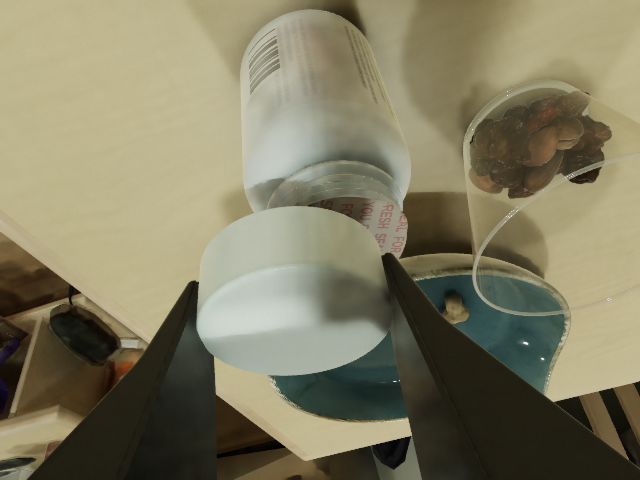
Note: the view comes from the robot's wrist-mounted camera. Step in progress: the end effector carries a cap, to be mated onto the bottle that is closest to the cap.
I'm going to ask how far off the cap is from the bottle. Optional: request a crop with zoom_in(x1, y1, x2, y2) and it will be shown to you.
zoom_in(90, 50, 460, 420)
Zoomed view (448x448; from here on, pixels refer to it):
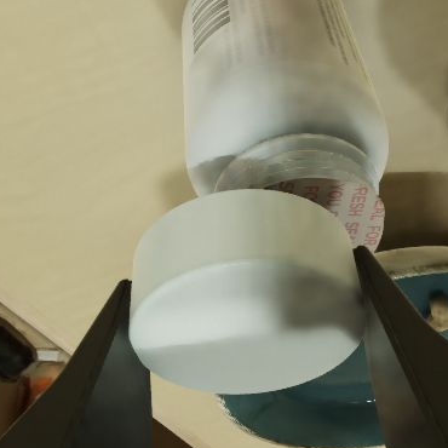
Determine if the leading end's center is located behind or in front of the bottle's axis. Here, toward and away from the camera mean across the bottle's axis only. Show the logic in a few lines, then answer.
Leading end at (245, 267), bottle at (305, 239)
Gap along the axis ≈ 9.4 mm
Pushed straight on, it lands at (241, 232)
Its miss has a component of 16.9 px toward the viewer
Scale that way ≈ 2.96 px/mm
Offset = 16.9 / 2.96 = 5.7 mm
Answer: In front
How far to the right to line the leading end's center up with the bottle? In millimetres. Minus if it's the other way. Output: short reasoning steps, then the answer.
Leading end at (245, 267), bottle at (305, 239)
Gap along the axis ≈ 9.4 mm
Pushed straight on, it lands at (241, 232)
Its miss has a component of 62.0 px to the left
Scale that way ≈ 4.6 px/mm
Offset = 62.0 / 4.6 = 13.5 mm
Answer: 13.5
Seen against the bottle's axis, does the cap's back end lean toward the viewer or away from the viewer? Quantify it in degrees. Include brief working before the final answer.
Leading end at (245, 267)
10 mm back along its center line: (248, 307)
If it were straight, that would be at (249, 308)
The difference has a component of 0.9 px toward the viewer
At about 2.91 px/mm, that's 0.9 / 2.91 = 0.3 mm
Its back end leans asin(0.3 / 10) = 2° that way, so its leading end points away from the viewer
Answer: 2° toward
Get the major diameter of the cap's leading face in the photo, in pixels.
219
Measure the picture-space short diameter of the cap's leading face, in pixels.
140
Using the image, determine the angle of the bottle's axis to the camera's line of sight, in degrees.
51
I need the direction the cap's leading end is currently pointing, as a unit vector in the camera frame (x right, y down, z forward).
[-0.10, -0.73, 0.67]
